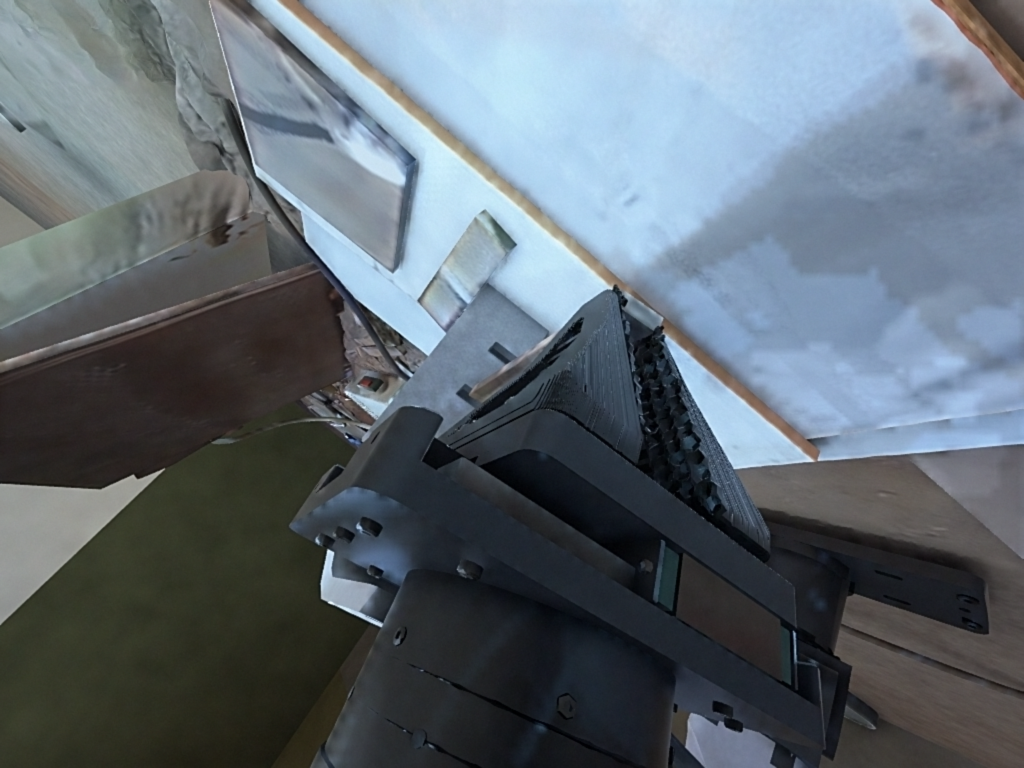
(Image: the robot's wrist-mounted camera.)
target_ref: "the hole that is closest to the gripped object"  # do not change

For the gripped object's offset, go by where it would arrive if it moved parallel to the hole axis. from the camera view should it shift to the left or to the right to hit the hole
to the left

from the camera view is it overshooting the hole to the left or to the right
to the right

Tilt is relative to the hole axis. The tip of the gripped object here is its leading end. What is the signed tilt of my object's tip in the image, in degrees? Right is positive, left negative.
-12°

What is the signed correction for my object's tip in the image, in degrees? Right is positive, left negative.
12°

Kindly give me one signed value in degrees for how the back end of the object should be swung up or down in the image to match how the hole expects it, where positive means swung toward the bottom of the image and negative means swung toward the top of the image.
+4°

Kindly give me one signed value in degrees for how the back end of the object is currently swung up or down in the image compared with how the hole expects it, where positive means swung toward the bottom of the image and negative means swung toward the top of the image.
-4°

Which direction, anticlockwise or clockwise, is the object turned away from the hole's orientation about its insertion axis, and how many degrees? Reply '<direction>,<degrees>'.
anticlockwise,6

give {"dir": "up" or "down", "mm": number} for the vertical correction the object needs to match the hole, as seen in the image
{"dir": "up", "mm": 5.7}

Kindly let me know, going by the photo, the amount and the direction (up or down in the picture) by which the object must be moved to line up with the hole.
Up, 5.7 mm
